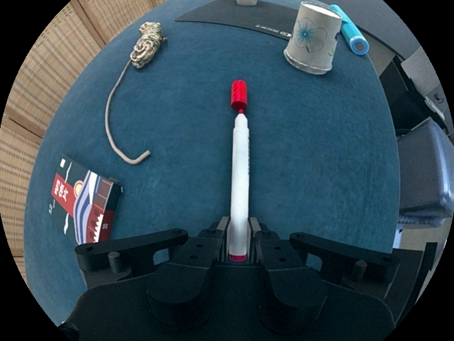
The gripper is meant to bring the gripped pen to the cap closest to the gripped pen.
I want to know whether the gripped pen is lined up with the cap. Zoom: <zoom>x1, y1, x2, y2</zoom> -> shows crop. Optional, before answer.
<zoom>180, 70, 280, 170</zoom>
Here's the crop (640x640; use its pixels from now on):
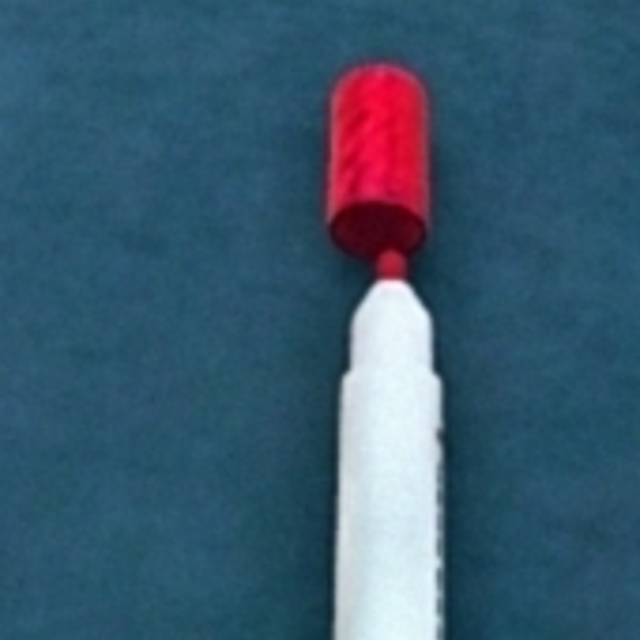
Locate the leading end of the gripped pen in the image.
(391, 254)
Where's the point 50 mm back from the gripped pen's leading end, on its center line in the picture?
(389, 552)
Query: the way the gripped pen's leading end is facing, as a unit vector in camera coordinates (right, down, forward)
[0.04, -0.96, 0.27]
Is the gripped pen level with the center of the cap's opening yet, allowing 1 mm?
no
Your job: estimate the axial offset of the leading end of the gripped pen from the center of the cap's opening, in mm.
3.1 mm
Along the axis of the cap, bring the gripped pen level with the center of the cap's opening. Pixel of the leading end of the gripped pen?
(391, 239)
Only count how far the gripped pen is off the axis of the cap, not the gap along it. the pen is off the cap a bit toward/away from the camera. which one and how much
away, 1.5 mm
